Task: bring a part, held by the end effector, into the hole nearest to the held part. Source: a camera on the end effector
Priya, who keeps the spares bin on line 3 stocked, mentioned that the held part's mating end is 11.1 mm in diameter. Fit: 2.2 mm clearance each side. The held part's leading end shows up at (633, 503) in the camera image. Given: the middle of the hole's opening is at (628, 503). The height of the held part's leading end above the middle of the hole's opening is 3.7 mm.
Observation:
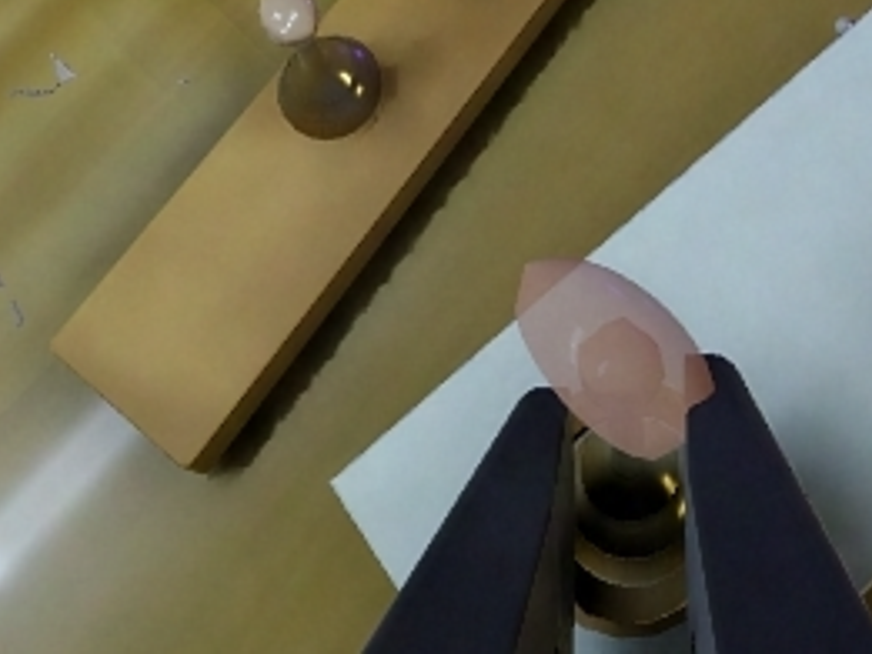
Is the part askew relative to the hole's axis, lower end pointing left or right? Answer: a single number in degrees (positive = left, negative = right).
-1.9

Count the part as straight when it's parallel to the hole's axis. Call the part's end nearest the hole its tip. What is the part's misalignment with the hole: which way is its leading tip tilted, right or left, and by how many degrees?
Right, 1.9 degrees

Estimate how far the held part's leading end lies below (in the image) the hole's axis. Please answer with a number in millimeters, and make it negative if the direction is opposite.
0

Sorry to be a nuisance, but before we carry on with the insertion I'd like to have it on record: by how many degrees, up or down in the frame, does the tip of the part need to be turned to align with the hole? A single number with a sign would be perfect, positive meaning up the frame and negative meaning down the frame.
+16.6°

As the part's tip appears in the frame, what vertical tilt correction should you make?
Tip tilted up

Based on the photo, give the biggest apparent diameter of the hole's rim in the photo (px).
233 px

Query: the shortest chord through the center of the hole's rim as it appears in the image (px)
203 px

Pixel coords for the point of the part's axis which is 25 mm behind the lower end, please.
(619, 348)

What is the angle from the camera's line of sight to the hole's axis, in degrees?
3.2 deg

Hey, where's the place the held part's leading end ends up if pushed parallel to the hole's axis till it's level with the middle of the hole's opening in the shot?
(633, 506)

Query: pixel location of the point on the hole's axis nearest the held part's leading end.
(628, 499)
